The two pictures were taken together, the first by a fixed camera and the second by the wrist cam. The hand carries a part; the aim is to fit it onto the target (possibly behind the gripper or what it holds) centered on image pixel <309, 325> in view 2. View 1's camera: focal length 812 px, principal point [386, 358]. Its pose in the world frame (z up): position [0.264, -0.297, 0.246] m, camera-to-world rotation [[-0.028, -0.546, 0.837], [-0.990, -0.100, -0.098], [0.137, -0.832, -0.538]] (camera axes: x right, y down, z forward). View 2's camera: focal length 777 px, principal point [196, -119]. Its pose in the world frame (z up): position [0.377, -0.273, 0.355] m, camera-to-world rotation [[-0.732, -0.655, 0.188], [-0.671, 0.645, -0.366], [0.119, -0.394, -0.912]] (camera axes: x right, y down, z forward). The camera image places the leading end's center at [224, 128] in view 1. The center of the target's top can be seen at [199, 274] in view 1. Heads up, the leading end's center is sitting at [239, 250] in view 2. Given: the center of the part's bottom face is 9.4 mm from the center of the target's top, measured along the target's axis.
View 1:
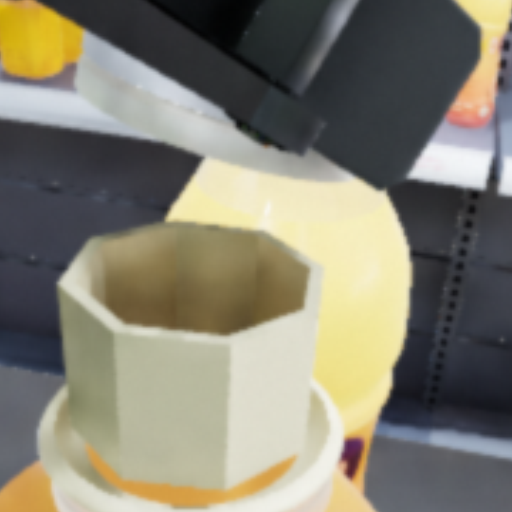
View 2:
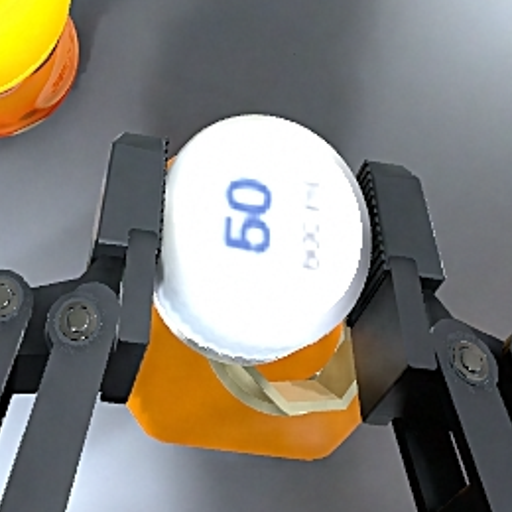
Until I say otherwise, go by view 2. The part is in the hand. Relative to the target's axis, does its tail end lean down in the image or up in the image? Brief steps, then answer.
Leading end at [239, 250]
20 mm back along its center line: [268, 219]
If it were straight, that would be at [263, 256]
The difference has a component of 36.1 px up in the image
At about 7.72 px/mm, that's 36.1 / 7.72 = 4.7 mm
Its tail end leans asin(4.7 / 20) = 14° that way, so its leading end points down in the image
Answer: Up
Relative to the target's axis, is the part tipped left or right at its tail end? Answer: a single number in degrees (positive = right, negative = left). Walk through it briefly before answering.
Leading end at [239, 250]
20 mm back along its center line: [268, 219]
If it were straight, that would be at [263, 256]
The difference has a component of 6.5 px right
At about 6.9 px/mm, that's 6.5 / 6.9 = 0.9 mm
Its tail end leans asin(0.9 / 20) = 3° that way, so its leading end points left
Answer: 3
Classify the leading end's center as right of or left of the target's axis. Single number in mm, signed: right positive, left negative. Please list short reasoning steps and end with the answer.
Leading end at [239, 250], target at [309, 325]
Gap along the axis ≈ 9.4 mm
Pushed straight on, it lands at [230, 248]
Its miss has a component of 76.2 px left
Scale that way ≈ 5.67 px/mm
Offset = 76.2 / 5.67 = 13.4 mm
Answer: -13.4
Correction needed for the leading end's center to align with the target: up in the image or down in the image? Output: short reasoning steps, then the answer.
Leading end at [239, 250], target at [309, 325]
Gap along the axis ≈ 9.4 mm
Pushed straight on, it lands at [230, 248]
Its miss has a component of 77.9 px up in the image
Scale that way ≈ 6.49 px/mm
Offset = 77.9 / 6.49 = 12.0 mm
Answer: Down
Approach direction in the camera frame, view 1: [-0.14, 0.83, 0.54]
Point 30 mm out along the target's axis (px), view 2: [364, 353]
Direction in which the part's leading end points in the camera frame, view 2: [-0.16, 0.59, 0.79]
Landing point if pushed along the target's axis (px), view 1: [222, 205]
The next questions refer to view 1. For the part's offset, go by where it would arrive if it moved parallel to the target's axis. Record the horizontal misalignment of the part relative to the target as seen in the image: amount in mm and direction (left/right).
2.3 mm right
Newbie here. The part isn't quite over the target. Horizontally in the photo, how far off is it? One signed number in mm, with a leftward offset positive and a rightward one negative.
-2.3 mm
